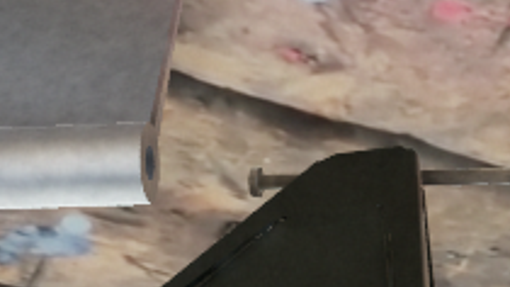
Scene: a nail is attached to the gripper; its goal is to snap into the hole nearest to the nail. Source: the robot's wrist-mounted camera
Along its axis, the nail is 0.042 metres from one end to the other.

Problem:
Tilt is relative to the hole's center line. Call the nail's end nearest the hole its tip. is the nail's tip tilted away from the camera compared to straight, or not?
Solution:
yes
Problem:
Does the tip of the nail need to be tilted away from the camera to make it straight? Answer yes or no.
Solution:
no
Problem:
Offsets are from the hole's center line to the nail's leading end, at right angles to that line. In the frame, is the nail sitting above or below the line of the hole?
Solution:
Below
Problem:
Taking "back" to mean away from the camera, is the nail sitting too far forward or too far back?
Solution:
too far forward
